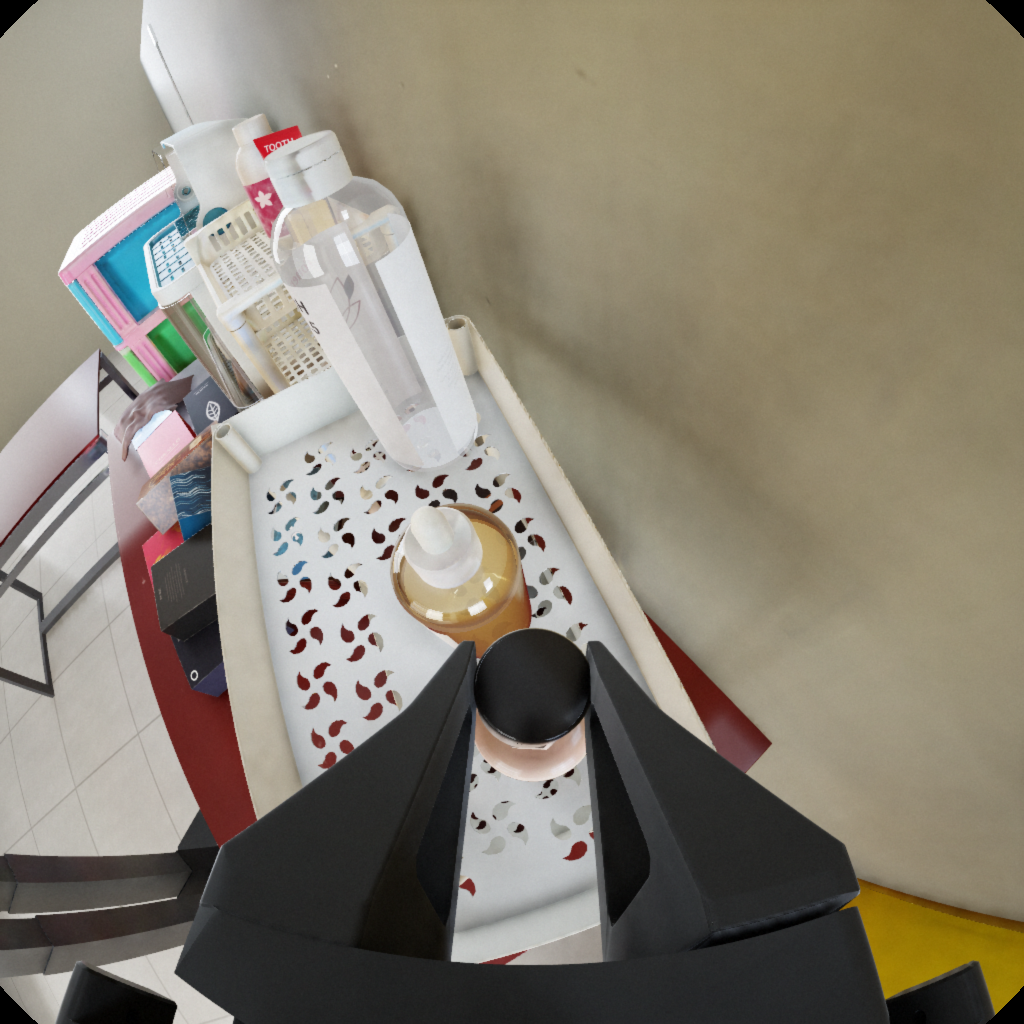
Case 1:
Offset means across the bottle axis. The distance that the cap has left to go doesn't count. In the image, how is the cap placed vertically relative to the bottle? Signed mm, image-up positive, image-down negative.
+3.0 mm
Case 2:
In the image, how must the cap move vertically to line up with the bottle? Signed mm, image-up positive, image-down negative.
-3.0 mm
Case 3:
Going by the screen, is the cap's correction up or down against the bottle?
The correction is down on the screen.
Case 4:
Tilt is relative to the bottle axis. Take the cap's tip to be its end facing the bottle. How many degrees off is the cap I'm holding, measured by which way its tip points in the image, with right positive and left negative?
-5.8°
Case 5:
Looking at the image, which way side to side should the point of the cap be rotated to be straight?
Right
